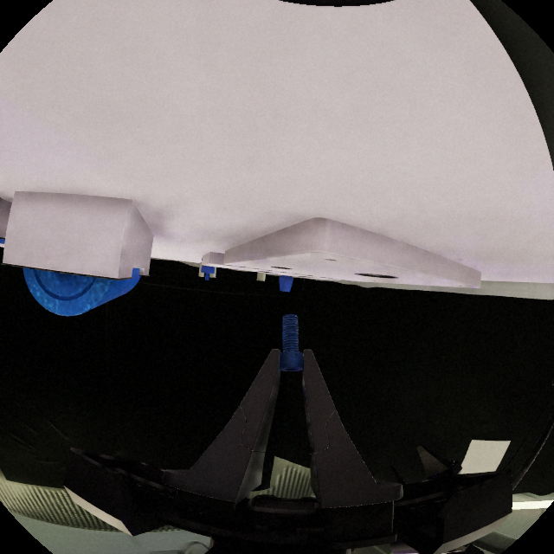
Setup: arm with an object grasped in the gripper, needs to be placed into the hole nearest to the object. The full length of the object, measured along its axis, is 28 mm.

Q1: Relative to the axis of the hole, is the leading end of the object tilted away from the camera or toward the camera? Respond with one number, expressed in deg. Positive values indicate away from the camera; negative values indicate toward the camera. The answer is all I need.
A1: 29

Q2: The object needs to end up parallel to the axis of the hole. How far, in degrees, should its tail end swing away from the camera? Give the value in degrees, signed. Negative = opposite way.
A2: 29

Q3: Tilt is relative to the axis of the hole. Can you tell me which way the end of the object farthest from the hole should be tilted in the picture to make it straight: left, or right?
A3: Left

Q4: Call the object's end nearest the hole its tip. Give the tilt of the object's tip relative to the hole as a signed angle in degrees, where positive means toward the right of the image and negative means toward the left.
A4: -6°

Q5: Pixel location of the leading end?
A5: (290, 316)

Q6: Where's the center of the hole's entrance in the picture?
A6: (281, 268)

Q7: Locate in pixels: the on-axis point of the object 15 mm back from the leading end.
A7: (290, 344)

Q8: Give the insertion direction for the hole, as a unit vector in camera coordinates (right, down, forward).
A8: [0.11, -0.99, 0.02]

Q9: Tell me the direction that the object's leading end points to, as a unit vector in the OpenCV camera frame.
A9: [0.00, -0.86, 0.51]

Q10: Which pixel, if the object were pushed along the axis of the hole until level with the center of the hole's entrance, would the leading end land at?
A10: (295, 269)

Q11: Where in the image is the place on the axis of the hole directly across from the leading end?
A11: (276, 315)

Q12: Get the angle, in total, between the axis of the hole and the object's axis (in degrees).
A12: 30
